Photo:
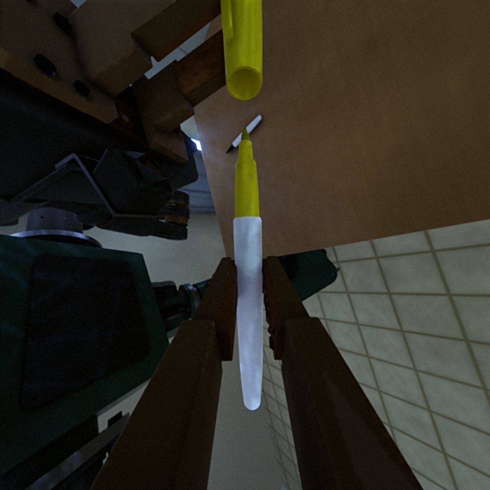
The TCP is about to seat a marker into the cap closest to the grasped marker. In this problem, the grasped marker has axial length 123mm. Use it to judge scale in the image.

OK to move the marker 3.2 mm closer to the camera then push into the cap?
No. Tilt the marker's rear end 3° farther from the camera, pivoting on its leading end. Then make that move, and push it straight in.
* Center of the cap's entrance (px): [244, 85]
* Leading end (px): [244, 128]
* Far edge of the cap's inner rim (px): [244, 98]
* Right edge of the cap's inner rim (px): [259, 84]
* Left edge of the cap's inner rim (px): [228, 86]
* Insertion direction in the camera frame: [-0.03, -0.99, -0.14]
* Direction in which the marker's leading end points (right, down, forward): [-0.03, -1.00, -0.09]
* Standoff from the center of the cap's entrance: 12.5 mm
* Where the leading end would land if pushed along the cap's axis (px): [243, 92]
